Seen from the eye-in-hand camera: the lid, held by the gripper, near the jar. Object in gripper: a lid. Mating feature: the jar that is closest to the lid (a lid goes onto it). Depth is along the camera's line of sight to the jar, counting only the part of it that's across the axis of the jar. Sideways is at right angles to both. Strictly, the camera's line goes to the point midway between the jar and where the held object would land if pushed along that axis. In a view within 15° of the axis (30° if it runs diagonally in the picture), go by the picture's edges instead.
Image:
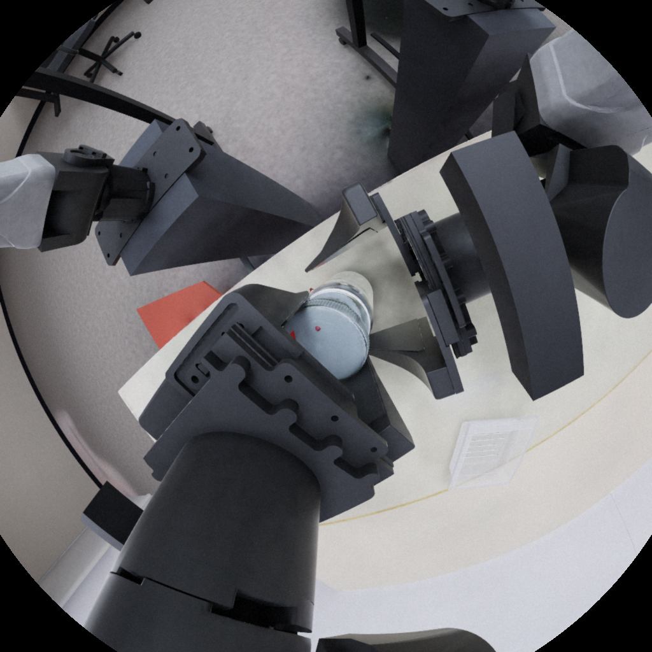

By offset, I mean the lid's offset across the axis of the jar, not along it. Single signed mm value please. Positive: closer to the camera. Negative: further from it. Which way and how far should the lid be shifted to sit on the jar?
6.2

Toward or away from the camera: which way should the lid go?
Toward the camera

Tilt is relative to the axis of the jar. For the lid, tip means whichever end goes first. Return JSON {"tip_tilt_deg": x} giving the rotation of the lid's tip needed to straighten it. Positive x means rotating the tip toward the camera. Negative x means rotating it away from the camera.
{"tip_tilt_deg": -12.1}

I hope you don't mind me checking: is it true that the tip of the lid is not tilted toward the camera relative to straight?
No
